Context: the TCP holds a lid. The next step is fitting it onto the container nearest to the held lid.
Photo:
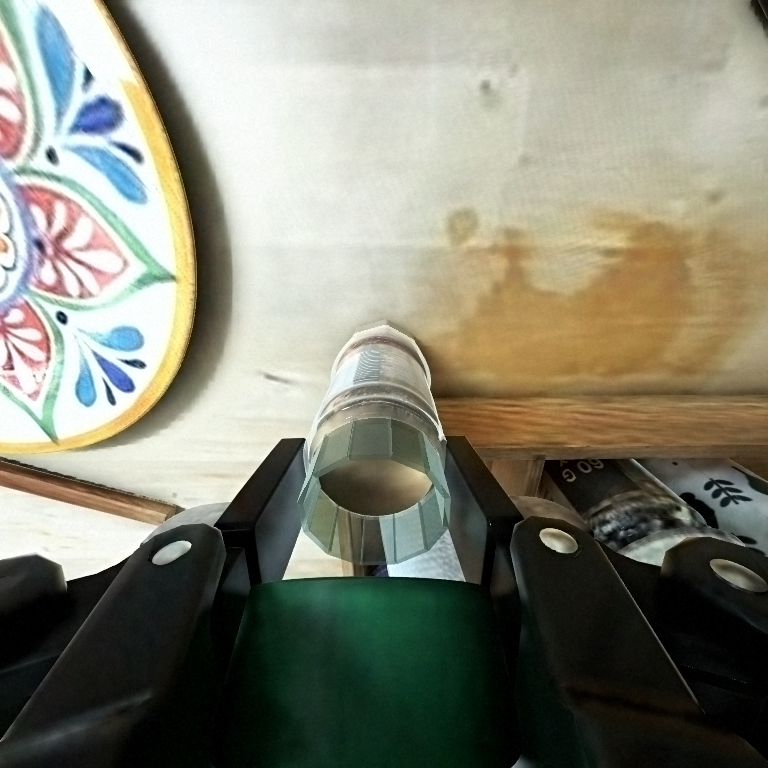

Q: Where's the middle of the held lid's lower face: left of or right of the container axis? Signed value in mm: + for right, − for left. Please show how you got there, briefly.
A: Leading end at (371, 591), container at (374, 515)
Gap along the axis ≈ 16.1 mm
Pushed straight on, it lands at (374, 515)
Its miss has a component of 0.7 px left
Scale that way ≈ 4.46 px/mm
Offset = 0.7 / 4.46 = 0.2 mm
Answer: -0.2
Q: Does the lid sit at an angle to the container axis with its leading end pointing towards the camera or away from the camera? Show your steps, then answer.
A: If it were straight, the lid would be seen about 60° from end-on
It's seen about 85° from end-on
Its back end leans 85 - 60 = 25° away from the camera, so its leading end points towards the camera
Answer: towards
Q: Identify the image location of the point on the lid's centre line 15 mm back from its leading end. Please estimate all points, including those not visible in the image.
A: (368, 722)
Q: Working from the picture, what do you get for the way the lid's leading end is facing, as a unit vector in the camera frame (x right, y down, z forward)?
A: [0.00, -0.76, 0.65]
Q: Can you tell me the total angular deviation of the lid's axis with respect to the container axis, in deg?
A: 26°
